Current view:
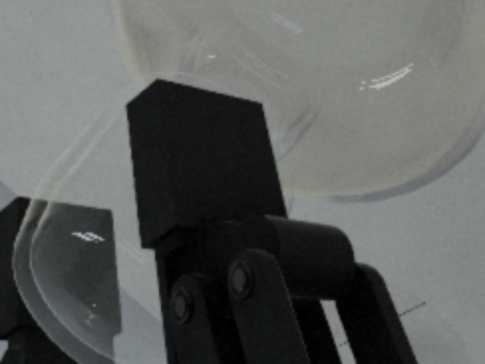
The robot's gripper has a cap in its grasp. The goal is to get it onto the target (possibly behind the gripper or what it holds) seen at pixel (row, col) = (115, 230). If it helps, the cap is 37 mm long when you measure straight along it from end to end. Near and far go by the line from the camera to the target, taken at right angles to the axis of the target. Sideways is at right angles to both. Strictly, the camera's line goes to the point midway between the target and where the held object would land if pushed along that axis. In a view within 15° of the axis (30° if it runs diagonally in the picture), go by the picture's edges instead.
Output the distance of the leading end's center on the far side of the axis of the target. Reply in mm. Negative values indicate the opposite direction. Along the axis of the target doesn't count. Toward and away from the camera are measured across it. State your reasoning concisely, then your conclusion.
Leading end at (199,153), target at (230,115)
Gap along the axis ≈ 15.0 mm
Pushed straight on, it lands at (231,105)
Its miss has a component of 8.8 px towards the camera
Scale that way ≈ 4.2 px/mm
Offset = 8.8 / 4.2 = 2.1 mm
Answer: -2.1
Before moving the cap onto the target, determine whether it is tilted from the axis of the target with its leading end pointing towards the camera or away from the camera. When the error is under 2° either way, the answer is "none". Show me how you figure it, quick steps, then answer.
Leading end at (199,153)
30 mm back along its center line: (112,282)
If it were straight, that would be at (116,283)
The difference has a component of 2.3 px away from the camera
At about 4.62 px/mm, that's 2.3 / 4.62 = 0.5 mm
Its rear end leans asin(0.5 / 30) = 1° that way, so its leading end points towards the camera
Answer: none
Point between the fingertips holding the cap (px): (119,170)
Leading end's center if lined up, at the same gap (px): (199,164)
